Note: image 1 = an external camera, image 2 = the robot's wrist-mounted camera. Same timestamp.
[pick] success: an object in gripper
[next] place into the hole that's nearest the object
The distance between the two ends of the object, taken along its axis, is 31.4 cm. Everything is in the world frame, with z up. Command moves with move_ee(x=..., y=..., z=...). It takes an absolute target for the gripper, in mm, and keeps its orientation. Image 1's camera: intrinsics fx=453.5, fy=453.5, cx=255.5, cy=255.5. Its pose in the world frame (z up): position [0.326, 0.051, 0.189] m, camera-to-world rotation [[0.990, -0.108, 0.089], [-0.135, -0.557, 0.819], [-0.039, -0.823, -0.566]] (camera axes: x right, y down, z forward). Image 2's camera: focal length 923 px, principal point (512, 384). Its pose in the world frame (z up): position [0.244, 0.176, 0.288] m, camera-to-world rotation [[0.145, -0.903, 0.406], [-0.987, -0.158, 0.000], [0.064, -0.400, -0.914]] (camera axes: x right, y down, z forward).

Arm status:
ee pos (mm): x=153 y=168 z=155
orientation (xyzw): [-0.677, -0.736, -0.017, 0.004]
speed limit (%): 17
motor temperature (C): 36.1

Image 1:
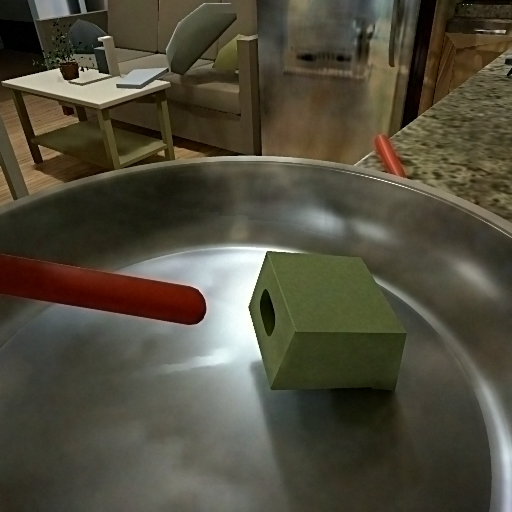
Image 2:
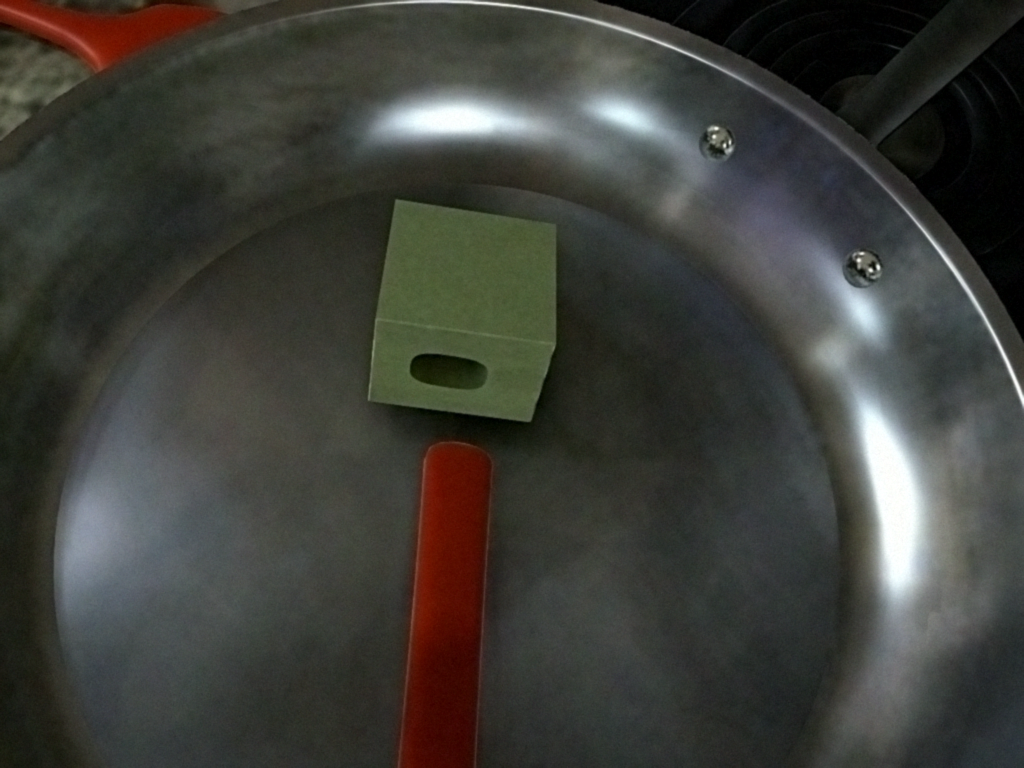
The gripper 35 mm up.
move_ee(x=153, y=168, z=190)
